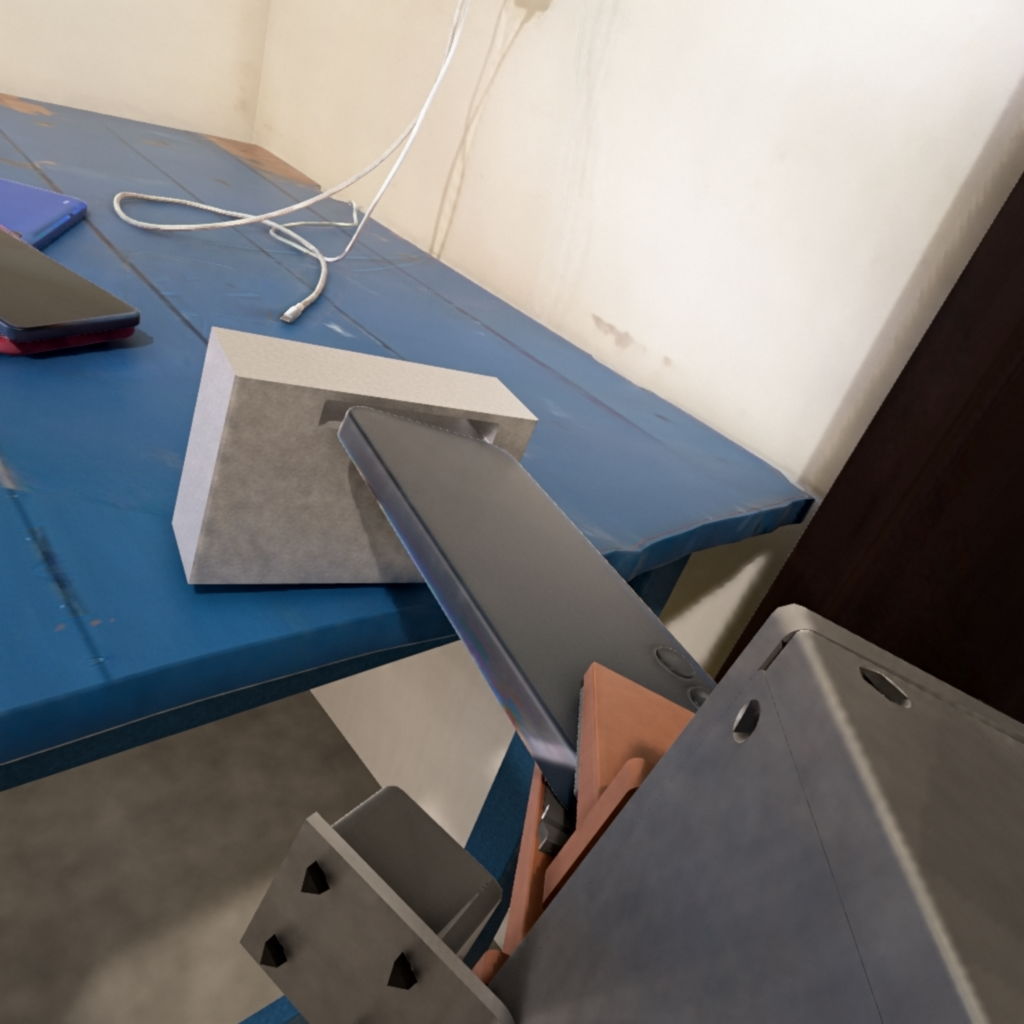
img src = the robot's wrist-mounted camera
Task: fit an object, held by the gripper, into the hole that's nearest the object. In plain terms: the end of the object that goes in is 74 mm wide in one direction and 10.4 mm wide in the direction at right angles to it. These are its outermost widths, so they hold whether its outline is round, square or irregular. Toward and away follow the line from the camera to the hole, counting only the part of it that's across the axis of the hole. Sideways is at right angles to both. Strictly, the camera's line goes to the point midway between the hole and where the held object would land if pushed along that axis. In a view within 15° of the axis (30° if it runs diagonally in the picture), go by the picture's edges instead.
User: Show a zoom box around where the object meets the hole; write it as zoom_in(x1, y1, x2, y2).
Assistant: zoom_in(80, 270, 550, 740)
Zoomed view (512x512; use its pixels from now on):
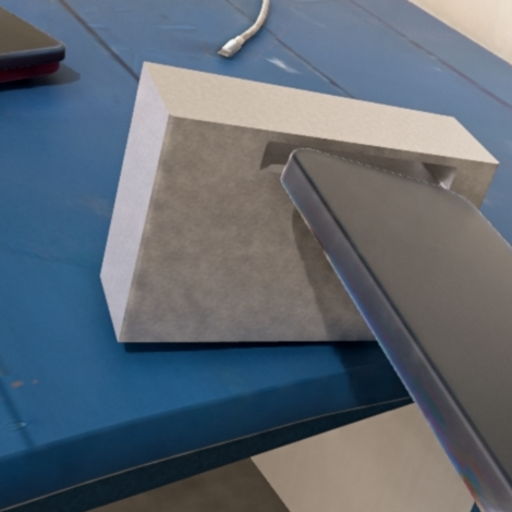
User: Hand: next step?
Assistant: Twist the object 8° counterclockwise, as seen from its rear end. Then guide it straight in.
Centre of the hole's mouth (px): [364, 168]
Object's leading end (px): [374, 180]
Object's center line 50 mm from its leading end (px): [436, 261]
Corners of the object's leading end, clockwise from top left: [299, 144], [451, 188], [438, 211], [286, 172]
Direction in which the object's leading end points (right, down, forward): [-0.46, -0.56, 0.69]
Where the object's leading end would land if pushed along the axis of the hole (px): [364, 168]
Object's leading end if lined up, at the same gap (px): [374, 181]
